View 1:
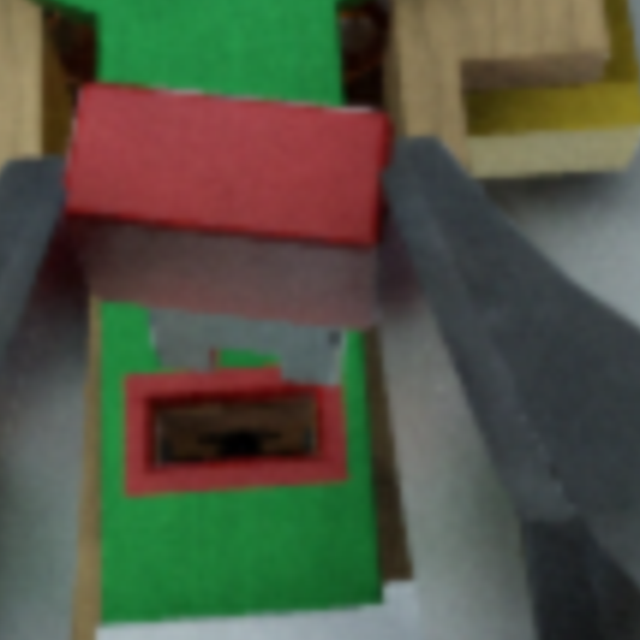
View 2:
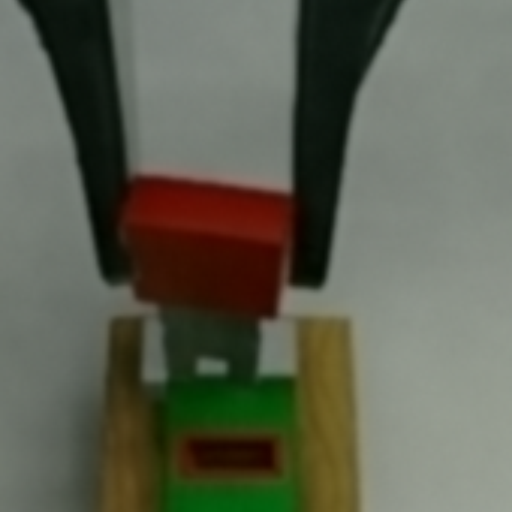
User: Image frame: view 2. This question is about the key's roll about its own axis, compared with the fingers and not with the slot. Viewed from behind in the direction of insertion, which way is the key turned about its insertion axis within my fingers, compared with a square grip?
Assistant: Clockwise

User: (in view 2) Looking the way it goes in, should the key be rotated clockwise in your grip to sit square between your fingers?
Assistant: No

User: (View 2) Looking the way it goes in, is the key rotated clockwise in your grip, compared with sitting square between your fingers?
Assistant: Yes

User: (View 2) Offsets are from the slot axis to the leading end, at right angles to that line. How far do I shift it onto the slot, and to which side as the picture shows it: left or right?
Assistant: 2.8 mm to the right

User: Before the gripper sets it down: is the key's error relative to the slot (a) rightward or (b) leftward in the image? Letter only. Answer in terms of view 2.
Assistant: b

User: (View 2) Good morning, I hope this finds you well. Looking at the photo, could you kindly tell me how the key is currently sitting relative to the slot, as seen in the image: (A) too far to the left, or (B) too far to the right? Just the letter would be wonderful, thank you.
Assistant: A

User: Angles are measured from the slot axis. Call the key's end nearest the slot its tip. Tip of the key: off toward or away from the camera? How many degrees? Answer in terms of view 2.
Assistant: Away, 3°

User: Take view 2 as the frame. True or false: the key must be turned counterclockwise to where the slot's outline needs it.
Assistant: True
